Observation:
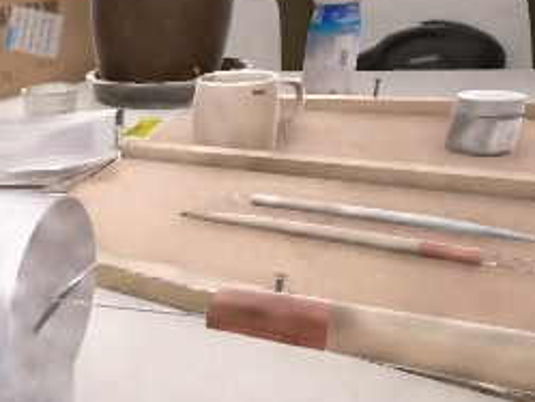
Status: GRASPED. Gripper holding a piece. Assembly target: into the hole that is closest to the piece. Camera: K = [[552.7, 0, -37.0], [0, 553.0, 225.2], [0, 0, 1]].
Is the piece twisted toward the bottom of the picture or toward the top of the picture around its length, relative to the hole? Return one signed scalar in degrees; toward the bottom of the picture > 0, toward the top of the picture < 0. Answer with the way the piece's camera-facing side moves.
-8
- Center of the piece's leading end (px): (74, 279)
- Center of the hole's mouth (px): (59, 300)
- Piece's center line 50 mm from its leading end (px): (215, 306)
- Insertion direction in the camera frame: [-0.83, -0.13, 0.54]
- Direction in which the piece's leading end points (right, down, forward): [-0.83, -0.12, 0.55]
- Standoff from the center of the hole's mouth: 5.7 mm
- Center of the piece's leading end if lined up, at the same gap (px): (73, 303)
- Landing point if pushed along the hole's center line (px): (60, 277)
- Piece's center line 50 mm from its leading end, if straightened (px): (216, 306)
